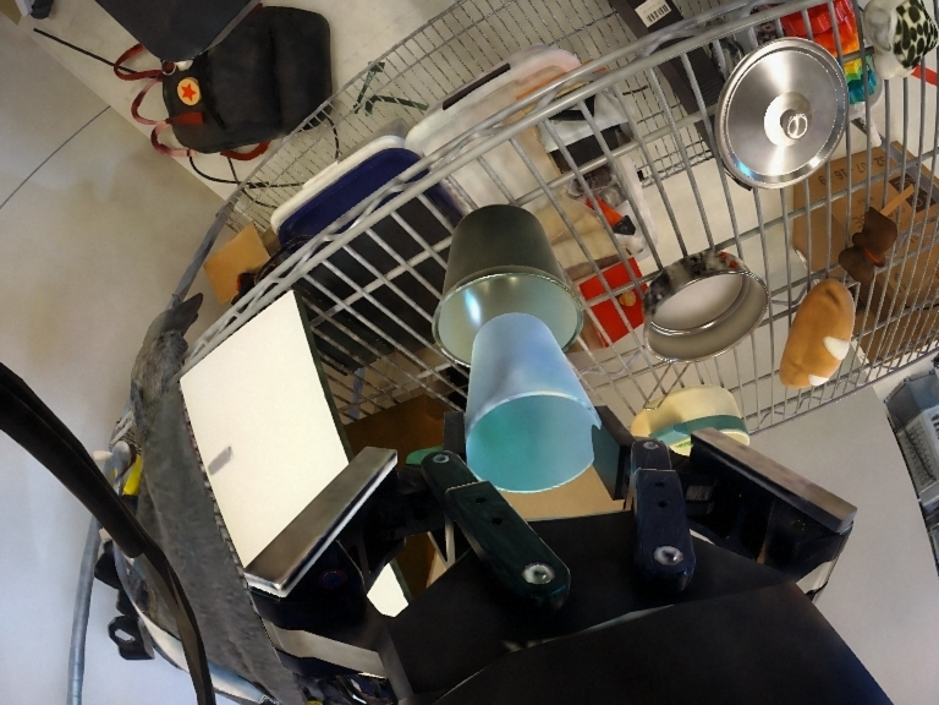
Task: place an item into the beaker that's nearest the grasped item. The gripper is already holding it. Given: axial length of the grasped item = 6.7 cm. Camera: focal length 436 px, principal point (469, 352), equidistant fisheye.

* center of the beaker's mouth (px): (508, 329)
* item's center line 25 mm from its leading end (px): (520, 378)
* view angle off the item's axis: 33.2°
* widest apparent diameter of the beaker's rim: 146 px
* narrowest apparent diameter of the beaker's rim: 95 px
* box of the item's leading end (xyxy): [472, 311, 553, 380]
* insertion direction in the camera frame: [-0.02, -0.80, 0.60]
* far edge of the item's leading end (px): (517, 379)
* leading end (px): (513, 347)
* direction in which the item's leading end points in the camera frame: [-0.04, -0.54, 0.84]
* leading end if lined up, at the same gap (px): (509, 341)
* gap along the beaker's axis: 7.6 mm
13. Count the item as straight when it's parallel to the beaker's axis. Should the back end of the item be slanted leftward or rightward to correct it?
It should be slanted leftward.
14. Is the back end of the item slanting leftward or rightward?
It slants rightward.
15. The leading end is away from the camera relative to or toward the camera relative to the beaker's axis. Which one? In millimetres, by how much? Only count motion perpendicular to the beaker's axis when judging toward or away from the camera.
away, 4.6 mm
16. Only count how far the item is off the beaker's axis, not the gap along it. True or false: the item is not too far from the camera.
False
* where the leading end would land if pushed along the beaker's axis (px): (512, 335)
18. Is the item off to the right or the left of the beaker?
It's off to the right.
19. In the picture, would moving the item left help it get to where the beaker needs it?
Yes
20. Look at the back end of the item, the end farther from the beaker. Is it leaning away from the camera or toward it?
Toward it
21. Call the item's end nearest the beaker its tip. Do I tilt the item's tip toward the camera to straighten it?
Yes.
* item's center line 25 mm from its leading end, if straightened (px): (518, 391)
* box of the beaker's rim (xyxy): [435, 275, 580, 371]
